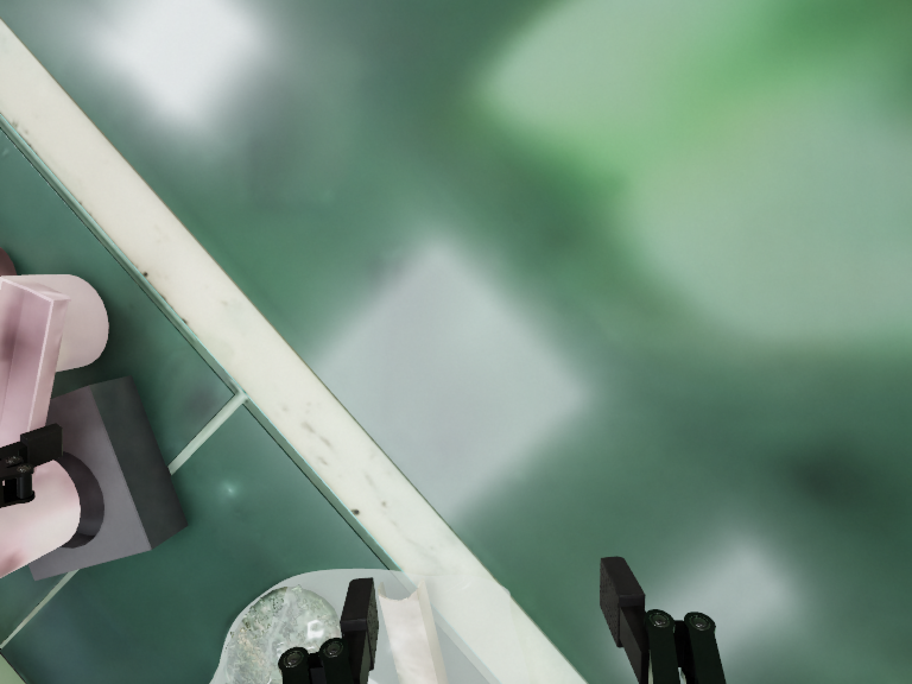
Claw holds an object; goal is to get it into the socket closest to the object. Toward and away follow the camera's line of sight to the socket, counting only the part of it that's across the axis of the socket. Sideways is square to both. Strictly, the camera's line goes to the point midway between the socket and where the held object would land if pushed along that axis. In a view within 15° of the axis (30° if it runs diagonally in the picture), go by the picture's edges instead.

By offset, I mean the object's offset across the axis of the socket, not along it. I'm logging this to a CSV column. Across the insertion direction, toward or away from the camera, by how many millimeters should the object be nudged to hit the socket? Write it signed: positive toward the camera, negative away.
4.1
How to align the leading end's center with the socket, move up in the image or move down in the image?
down
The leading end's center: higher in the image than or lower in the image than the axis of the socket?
higher
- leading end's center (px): [39, 500]
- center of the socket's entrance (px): [60, 499]
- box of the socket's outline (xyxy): [18, 449, 104, 548]
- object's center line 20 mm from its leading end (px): [4, 515]
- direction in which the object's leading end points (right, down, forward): [0.23, -0.12, 0.97]
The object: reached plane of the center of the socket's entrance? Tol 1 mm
no
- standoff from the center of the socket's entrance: 8.4 mm
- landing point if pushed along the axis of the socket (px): [52, 494]
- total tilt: 2°
